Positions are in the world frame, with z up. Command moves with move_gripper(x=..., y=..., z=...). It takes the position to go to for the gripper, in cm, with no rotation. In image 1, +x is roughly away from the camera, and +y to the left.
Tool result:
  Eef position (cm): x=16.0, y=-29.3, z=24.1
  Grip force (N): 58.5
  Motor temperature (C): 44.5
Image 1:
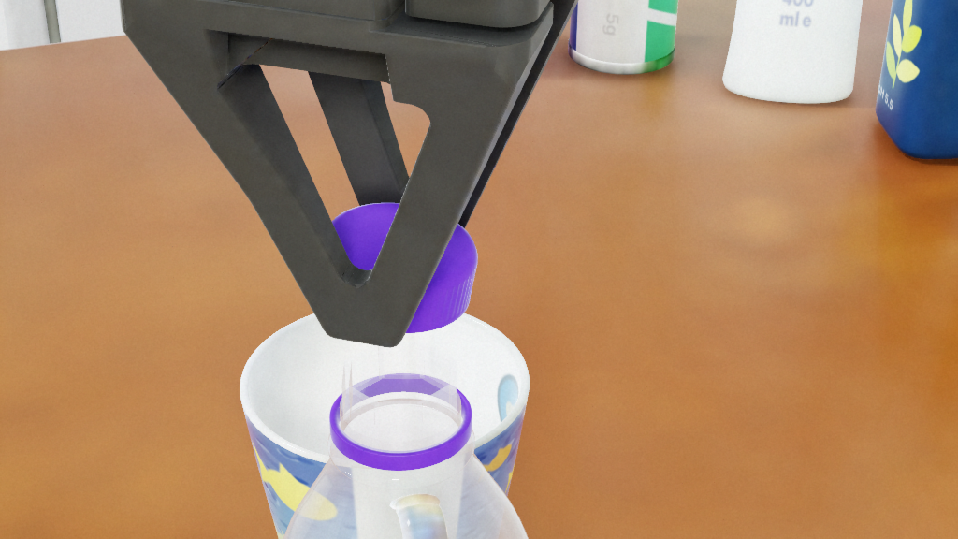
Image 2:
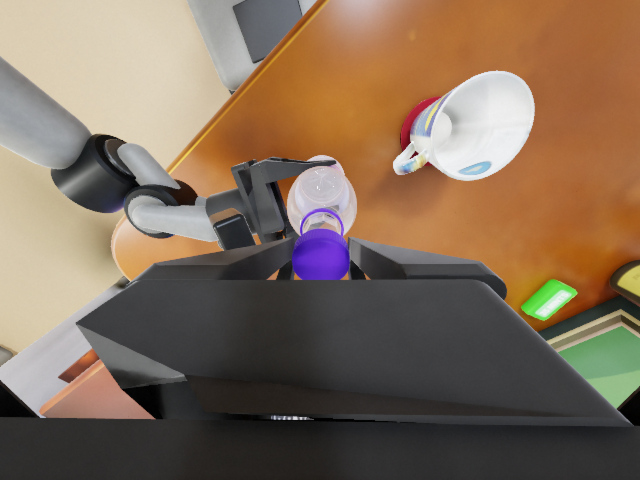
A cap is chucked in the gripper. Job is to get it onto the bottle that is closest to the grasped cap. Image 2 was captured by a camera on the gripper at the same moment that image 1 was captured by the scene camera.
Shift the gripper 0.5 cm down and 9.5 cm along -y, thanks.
move_gripper(x=16.0, y=-38.8, z=23.6)

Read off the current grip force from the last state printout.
58.5 N

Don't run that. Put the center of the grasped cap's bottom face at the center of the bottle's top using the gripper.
move_gripper(x=16.0, y=-29.4, z=22.1)
